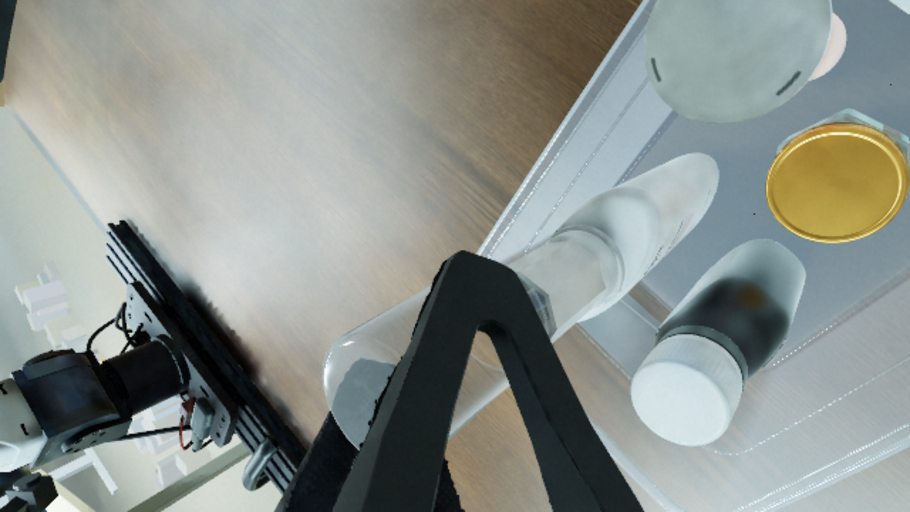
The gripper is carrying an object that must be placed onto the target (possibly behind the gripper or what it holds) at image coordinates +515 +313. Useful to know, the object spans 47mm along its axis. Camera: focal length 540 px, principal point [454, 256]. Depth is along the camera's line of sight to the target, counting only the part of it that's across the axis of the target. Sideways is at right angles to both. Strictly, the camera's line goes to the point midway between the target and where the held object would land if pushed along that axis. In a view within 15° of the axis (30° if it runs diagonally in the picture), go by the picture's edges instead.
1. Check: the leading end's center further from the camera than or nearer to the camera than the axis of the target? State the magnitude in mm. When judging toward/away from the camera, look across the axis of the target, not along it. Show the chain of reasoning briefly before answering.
Leading end at [494, 317], target at [515, 313]
Gap along the axis ≈ 12.0 mm
Pushed straight on, it lands at [517, 302]
Its miss has a component of 8.2 px nearer to the camera
Scale that way ≈ 2.78 px/mm
Offset = 8.2 / 2.78 = 2.9 mm
Answer: Nearer, 2.9 mm

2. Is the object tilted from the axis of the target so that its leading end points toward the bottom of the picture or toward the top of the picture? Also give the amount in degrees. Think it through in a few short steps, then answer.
Leading end at [494, 317]
30 mm back along its center line: [422, 368]
If it were straight, that would be at [421, 367]
The difference has a component of 2.1 px toward the bottom of the picture
At about 4.54 px/mm, that's 2.1 / 4.54 = 0.5 mm
Its rear end leans asin(0.5 / 30) = 1° that way, so its leading end points toward the top of the picture
Answer: Up, 1 deg
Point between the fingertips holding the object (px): [425, 335]
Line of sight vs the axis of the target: 39 deg
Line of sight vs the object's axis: 41 deg
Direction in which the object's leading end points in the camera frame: [0.58, -0.29, 0.76]
